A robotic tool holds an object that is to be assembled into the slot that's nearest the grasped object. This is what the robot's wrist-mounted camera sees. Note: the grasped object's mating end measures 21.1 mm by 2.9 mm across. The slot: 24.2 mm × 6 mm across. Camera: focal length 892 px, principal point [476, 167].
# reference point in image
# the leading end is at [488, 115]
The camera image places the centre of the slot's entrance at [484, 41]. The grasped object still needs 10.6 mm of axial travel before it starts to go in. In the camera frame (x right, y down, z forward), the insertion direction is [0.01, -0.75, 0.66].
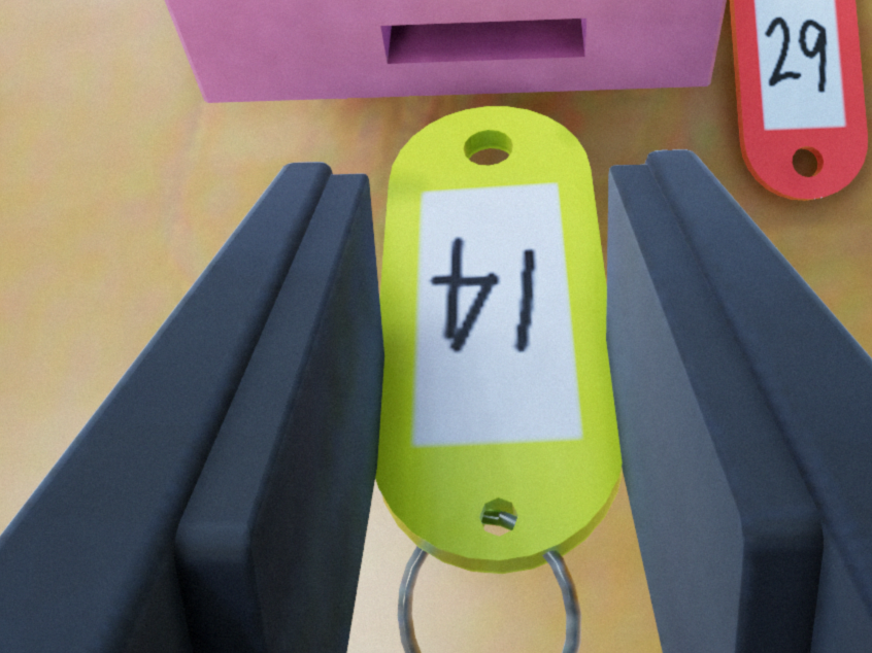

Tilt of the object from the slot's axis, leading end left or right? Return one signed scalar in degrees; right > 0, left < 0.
-1
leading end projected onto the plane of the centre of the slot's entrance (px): [488, 53]
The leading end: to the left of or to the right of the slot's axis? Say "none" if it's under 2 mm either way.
none
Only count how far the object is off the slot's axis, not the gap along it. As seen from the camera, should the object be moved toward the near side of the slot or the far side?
near
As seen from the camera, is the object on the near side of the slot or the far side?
far
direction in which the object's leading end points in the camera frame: [-0.01, -0.73, 0.69]
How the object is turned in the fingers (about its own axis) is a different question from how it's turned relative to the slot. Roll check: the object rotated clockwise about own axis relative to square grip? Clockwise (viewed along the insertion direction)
no
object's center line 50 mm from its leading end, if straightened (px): [487, 581]
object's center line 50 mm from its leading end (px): [501, 574]
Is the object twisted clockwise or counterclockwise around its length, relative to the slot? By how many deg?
counterclockwise, 2°
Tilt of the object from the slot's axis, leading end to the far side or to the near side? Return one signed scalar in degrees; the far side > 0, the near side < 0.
2
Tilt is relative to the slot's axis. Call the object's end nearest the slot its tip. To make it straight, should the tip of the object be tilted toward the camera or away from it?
The tip should be tilted 2° toward the camera.
